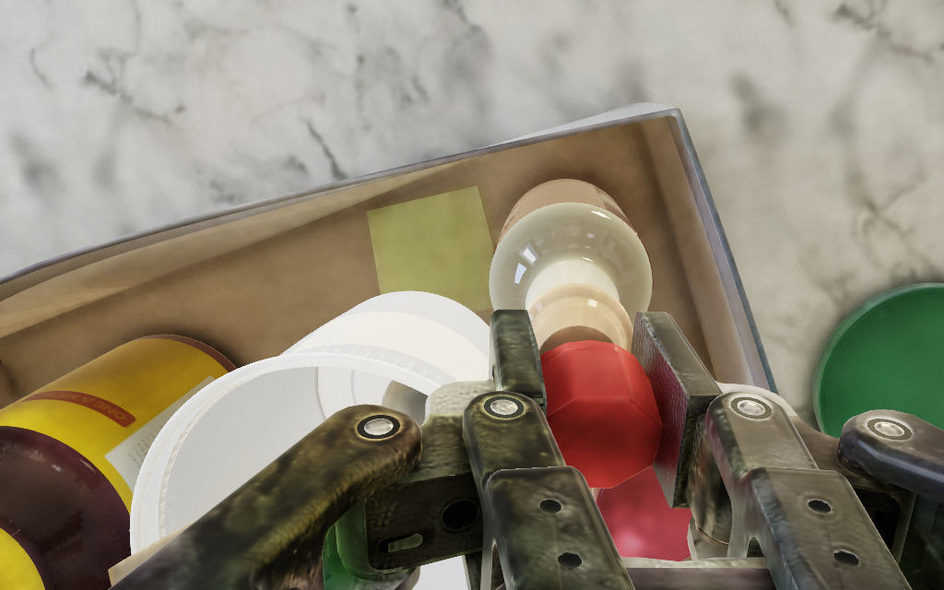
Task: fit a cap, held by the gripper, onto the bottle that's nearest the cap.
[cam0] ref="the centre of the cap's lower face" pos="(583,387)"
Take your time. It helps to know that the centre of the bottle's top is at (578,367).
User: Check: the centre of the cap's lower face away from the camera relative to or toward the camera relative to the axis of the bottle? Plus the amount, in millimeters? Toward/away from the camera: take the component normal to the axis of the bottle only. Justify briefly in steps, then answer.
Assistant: Leading end at (583,387), bottle at (578,367)
Gap along the axis ≈ 12.6 mm
Pushed straight on, it lands at (581,367)
Its miss has a component of 1.1 px away from the camera
Scale that way ≈ 4.68 px/mm
Offset = 1.1 / 4.68 = 0.2 mm
Final answer: Away, 0.2 mm
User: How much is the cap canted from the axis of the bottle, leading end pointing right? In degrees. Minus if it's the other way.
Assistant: -3
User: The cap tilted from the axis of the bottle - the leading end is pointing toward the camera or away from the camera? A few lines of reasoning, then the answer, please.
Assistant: If it were straight, the cap would be seen about 19° from end-on
It's seen about 45° from end-on
Its tail end leans 45 - 19 = 26° away from the camera, so its leading end points toward the camera
Final answer: Toward
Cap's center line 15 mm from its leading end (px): (594,446)
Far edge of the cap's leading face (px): (586,430)
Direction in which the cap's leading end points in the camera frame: [-0.03, -0.61, 0.79]
